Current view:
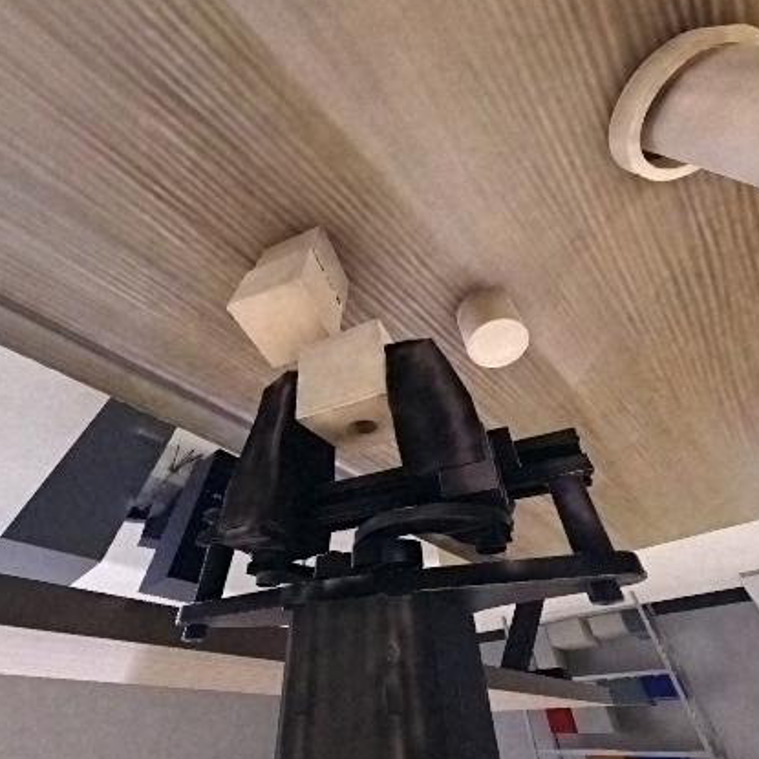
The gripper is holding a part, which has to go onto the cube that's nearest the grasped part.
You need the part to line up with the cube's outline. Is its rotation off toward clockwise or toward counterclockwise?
It's off toward counterclockwise.

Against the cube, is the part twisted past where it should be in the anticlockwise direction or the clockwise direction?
anticlockwise

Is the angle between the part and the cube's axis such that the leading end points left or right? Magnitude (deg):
left, 7 degrees

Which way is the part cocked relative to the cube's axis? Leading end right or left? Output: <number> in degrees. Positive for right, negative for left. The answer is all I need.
-7

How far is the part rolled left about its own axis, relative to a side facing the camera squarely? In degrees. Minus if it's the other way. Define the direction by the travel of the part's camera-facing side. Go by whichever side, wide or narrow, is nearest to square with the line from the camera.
+24

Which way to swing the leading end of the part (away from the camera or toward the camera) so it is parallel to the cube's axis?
away

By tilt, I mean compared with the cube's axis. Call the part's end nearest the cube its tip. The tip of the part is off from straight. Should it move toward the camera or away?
away
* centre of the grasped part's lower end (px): (357, 358)
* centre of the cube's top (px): (284, 328)
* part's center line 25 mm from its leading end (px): (361, 421)
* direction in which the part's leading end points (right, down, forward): [-0.08, -0.83, 0.55]
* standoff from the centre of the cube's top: 11.5 mm
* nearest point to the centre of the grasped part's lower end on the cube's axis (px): (278, 347)
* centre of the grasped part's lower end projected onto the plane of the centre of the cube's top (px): (358, 338)
